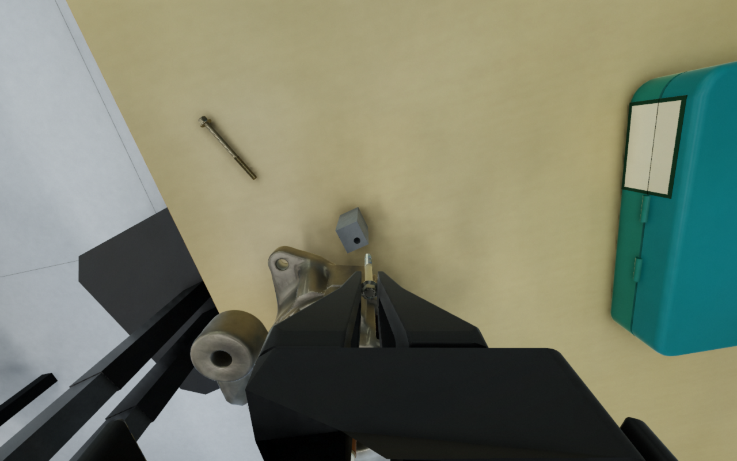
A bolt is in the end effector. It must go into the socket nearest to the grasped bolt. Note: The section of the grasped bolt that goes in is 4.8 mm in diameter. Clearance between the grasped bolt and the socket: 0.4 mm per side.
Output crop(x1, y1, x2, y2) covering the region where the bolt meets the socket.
crop(300, 210, 400, 310)
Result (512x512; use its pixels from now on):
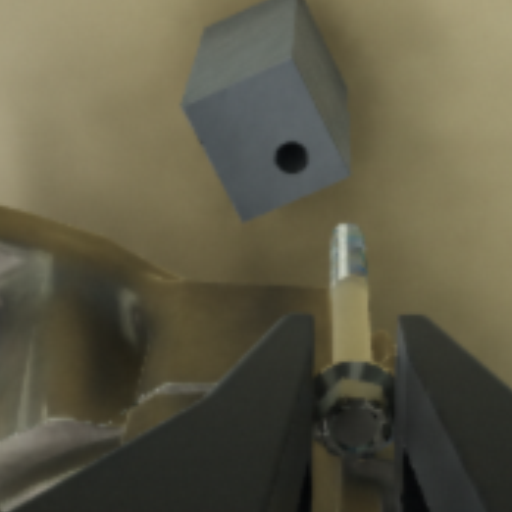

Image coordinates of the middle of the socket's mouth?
(291, 157)

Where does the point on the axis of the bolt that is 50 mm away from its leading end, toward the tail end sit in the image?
(352, 374)

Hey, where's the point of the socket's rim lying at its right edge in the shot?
(309, 158)

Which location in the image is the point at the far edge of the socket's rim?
(291, 173)

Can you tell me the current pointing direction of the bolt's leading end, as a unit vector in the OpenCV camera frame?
[-0.01, -0.21, 0.98]

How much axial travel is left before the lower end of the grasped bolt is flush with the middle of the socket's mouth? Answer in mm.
27.1 mm

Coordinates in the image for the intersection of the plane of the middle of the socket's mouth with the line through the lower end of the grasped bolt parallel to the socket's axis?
(345, 169)

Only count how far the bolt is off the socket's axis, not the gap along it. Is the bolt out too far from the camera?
Yes

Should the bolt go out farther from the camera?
No

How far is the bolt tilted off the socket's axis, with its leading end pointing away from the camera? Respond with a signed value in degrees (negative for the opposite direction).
7

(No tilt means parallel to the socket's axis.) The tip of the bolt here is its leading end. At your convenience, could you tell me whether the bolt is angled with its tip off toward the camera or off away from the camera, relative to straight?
Away

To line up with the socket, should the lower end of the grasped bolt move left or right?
left

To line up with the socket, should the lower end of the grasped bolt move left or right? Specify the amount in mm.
left, 8.7 mm

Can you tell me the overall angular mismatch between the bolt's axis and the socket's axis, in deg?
7°
